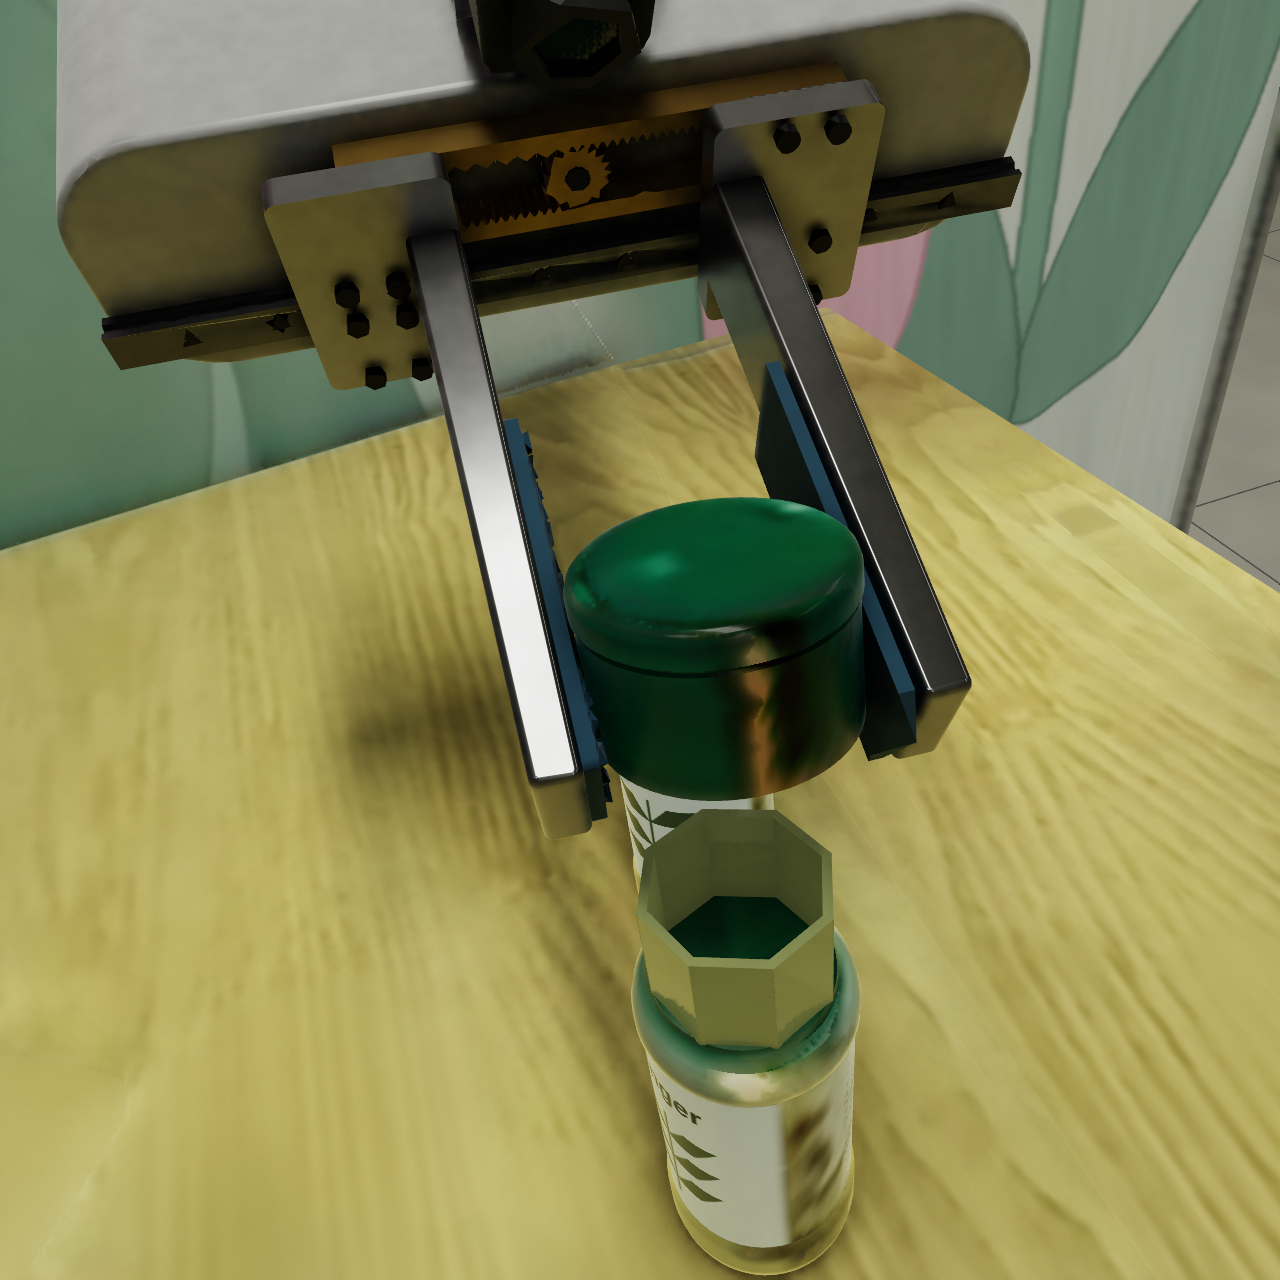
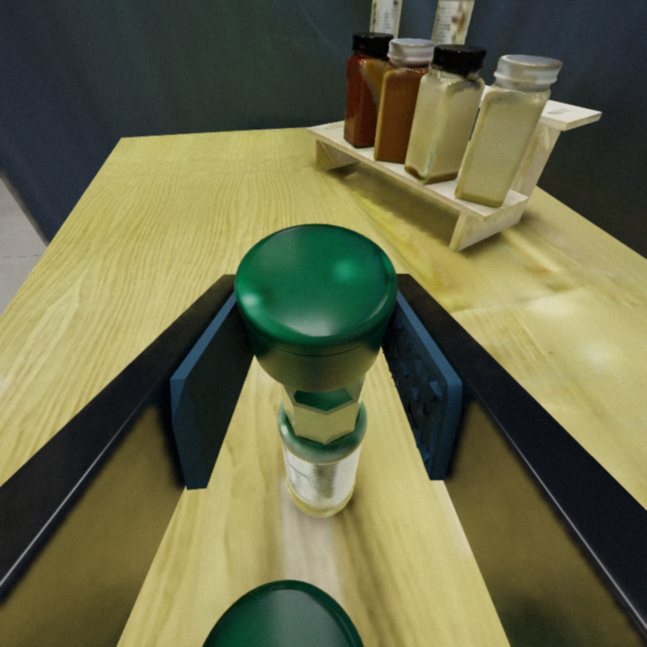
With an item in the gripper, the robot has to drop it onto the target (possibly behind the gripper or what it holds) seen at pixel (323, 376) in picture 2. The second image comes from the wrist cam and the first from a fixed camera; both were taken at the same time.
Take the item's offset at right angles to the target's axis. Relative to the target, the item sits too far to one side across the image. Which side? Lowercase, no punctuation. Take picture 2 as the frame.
left
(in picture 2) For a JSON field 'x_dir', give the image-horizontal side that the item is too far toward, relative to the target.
left
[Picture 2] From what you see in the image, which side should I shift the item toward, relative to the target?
The right
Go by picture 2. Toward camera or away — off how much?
5.4 mm toward the camera.
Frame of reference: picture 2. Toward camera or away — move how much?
5.4 mm away from the camera.
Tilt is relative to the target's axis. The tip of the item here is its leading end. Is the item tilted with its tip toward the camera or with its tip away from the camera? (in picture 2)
It's tilted 9° with its tip away from the camera.
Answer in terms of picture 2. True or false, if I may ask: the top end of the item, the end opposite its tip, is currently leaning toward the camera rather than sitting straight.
True
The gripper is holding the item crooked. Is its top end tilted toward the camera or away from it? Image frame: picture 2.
toward
